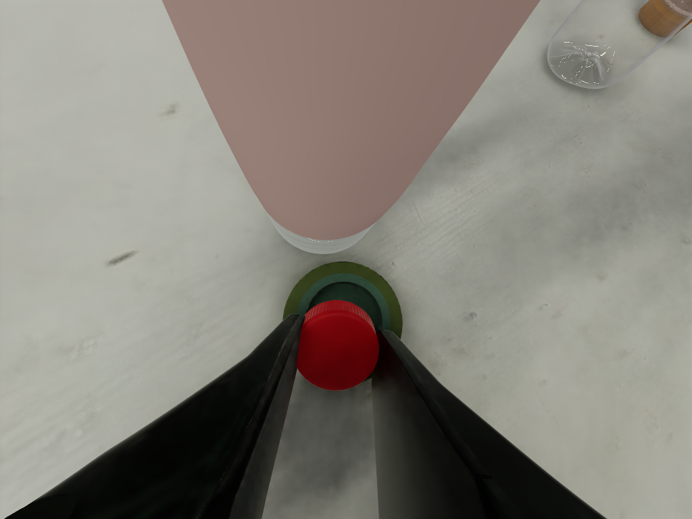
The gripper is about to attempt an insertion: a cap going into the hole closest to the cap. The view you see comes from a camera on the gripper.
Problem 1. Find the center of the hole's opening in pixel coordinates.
[344, 319]

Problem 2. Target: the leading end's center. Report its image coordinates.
[336, 337]

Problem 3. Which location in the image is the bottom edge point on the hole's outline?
[344, 361]

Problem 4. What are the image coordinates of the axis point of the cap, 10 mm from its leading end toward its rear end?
[336, 350]

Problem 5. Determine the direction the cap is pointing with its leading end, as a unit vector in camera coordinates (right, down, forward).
[-0.04, -0.15, 0.99]

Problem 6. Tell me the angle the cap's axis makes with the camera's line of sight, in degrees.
26

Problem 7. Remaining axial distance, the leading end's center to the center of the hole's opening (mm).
Can't tell exactly when looking along the axis: roughly 7 to 19 mm. A side view would help.

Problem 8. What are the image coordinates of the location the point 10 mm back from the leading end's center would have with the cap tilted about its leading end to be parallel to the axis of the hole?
[338, 339]

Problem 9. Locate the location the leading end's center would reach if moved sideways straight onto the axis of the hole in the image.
[346, 319]

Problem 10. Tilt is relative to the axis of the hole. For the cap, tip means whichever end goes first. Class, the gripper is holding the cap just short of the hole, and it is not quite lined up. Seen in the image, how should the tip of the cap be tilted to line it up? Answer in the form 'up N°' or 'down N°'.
down 23°

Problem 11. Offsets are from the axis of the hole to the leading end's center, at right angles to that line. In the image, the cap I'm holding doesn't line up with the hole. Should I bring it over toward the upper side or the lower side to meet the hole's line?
upper

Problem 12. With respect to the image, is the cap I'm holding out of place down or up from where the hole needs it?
down

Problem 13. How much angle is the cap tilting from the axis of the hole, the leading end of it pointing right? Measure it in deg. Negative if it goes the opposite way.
3

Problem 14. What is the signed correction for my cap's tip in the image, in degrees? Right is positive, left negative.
-3°

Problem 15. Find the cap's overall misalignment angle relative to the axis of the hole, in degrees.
24
